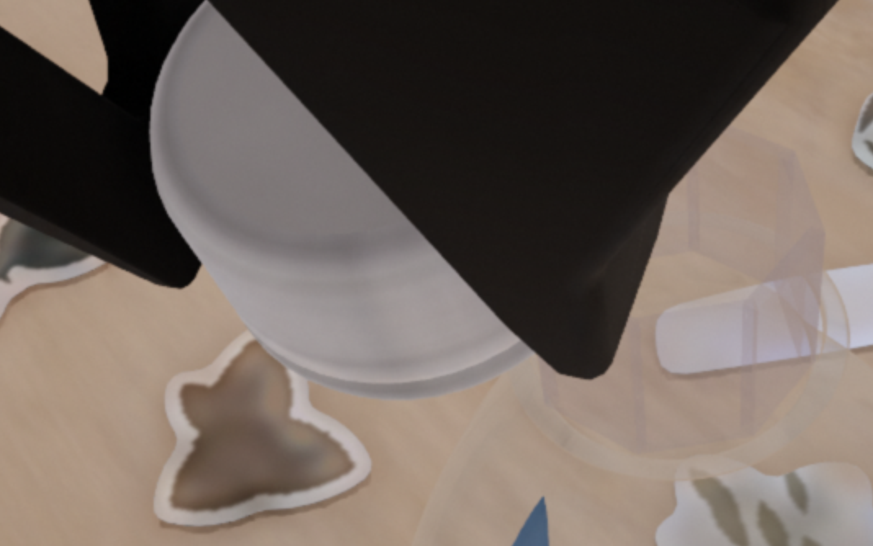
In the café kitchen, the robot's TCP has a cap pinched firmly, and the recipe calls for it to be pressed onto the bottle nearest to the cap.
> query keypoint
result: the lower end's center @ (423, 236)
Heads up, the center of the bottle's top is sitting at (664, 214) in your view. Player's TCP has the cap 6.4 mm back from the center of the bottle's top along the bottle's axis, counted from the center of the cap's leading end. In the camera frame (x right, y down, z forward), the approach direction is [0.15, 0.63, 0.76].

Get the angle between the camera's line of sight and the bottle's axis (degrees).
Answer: 46°

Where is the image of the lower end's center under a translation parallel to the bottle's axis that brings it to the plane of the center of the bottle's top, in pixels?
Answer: (434, 289)

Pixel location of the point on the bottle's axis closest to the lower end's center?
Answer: (662, 159)

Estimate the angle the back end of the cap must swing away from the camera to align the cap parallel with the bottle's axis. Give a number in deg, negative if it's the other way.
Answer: 13

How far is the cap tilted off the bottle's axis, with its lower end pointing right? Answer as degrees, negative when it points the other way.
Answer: 5

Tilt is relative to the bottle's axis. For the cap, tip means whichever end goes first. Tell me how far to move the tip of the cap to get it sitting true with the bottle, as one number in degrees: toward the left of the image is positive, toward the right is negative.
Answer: 5°

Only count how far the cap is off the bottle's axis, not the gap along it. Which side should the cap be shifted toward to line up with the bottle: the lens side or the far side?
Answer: the far side

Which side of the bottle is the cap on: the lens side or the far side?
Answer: the lens side
